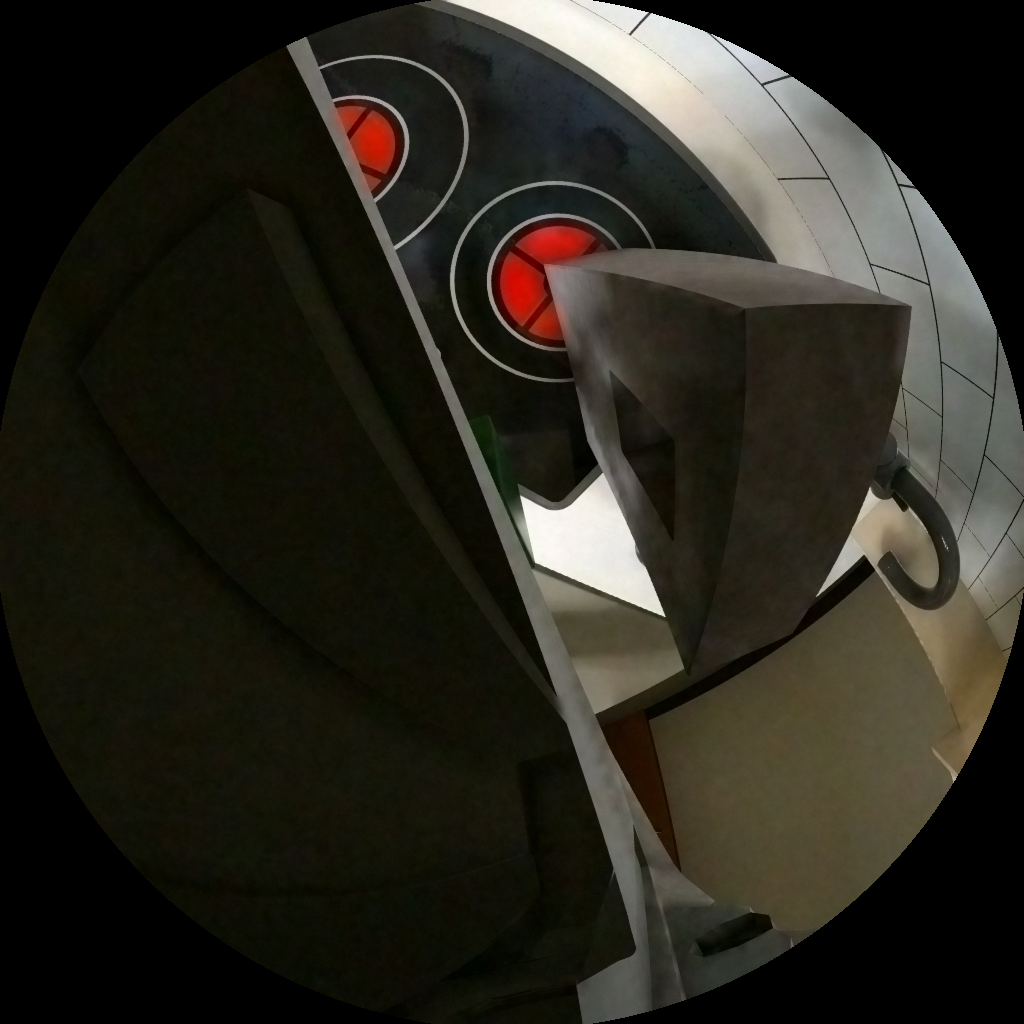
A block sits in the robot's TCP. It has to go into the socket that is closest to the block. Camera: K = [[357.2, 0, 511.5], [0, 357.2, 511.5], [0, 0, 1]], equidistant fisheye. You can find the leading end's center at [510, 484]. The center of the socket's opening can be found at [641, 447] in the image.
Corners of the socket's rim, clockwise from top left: [608, 368], [674, 440], [673, 542], [621, 451]
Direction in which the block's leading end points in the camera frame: [0.94, -0.32, -0.12]
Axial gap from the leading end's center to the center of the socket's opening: 33.2 mm

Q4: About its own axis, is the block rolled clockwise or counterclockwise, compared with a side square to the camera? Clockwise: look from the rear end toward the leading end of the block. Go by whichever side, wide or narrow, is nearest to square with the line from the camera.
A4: Clockwise

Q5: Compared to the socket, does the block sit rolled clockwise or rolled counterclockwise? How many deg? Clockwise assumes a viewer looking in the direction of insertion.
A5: 0 degrees

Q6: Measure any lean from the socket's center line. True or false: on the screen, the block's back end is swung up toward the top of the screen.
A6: False

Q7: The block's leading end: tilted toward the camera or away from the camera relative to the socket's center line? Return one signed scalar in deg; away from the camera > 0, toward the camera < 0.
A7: +1

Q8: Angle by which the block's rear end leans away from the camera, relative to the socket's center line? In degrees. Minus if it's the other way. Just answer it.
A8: -1

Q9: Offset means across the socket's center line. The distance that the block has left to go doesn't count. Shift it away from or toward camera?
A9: Toward
